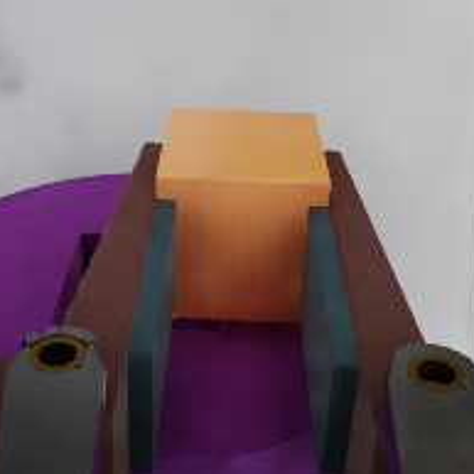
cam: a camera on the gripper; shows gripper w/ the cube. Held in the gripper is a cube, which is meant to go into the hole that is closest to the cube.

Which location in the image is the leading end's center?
(236, 274)
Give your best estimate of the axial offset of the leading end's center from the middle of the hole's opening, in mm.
2.1 mm
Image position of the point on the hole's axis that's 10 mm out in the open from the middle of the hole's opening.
(145, 231)
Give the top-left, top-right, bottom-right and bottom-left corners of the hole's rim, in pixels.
(80, 233), (223, 239), (222, 331), (50, 324)
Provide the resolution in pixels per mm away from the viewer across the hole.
2.9
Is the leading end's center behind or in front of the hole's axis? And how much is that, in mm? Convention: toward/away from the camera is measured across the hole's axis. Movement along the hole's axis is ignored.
In front, 1.3 mm
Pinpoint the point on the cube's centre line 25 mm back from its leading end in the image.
(242, 152)
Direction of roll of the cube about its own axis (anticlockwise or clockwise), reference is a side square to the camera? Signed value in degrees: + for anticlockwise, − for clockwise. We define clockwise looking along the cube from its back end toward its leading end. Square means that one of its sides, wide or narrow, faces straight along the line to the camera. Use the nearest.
1
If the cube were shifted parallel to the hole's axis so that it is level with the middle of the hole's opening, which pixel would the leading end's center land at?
(235, 283)
